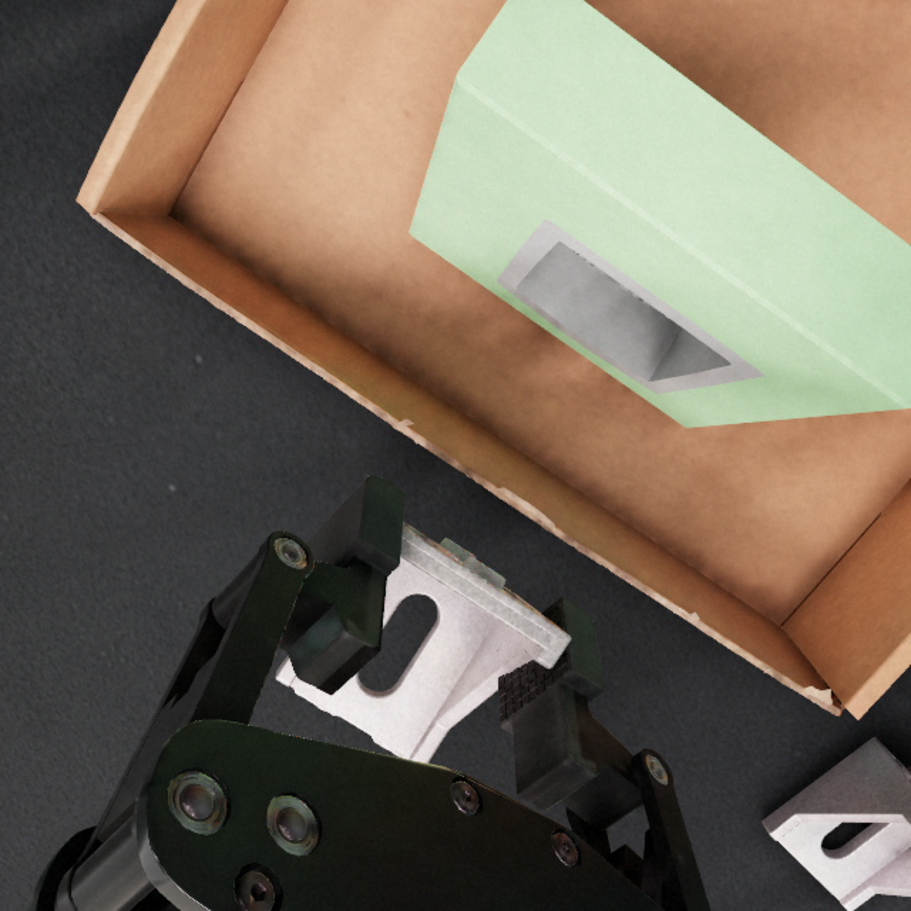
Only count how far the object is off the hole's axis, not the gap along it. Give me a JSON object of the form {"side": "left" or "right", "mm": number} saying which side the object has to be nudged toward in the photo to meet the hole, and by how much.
{"side": "left", "mm": 3}
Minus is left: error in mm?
3 mm
